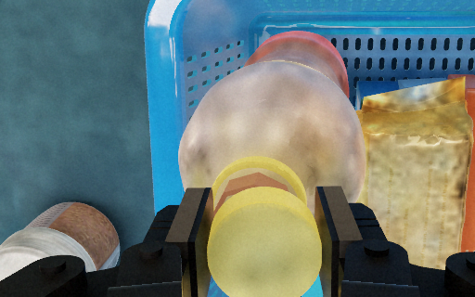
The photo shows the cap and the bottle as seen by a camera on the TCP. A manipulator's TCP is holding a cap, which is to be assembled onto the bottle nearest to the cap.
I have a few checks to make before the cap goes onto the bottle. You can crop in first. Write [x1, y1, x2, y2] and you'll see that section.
[150, 97, 350, 297]
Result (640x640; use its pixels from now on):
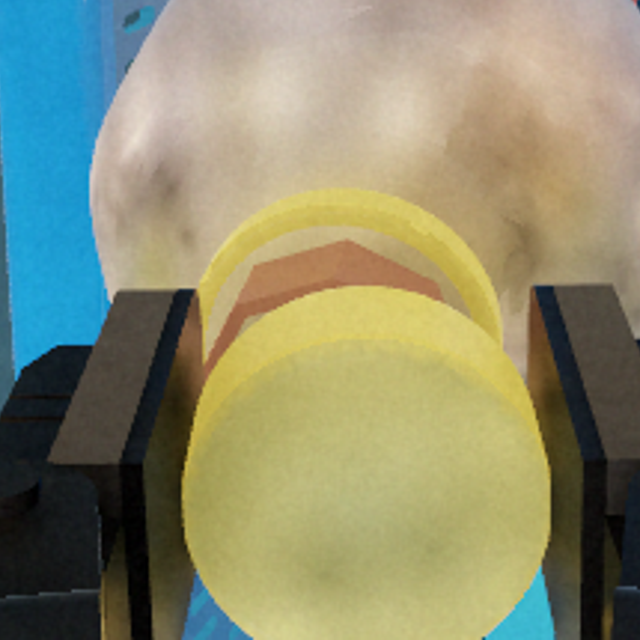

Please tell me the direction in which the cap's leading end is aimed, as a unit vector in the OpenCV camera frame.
[0.03, -0.27, 0.96]

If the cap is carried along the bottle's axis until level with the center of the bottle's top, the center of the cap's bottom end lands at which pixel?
(371, 413)

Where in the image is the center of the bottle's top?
(325, 404)

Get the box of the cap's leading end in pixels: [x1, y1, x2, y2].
[193, 281, 536, 597]

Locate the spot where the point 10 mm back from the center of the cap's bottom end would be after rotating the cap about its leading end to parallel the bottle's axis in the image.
(350, 499)

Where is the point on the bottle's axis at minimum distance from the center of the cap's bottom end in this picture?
(316, 433)

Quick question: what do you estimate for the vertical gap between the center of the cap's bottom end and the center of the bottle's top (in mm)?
6

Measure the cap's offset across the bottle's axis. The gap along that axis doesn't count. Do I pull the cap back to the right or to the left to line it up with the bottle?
left

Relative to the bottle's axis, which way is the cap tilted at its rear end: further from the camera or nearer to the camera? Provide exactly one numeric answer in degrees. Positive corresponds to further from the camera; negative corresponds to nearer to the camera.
-4

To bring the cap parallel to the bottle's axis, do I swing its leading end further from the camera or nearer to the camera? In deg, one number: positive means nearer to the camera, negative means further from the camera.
4

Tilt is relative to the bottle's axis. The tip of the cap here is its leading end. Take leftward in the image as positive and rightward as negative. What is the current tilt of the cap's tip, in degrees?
6°

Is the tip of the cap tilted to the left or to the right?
The tip is tilted to the left.

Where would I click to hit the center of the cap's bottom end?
(364, 442)

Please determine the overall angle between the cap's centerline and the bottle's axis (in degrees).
8
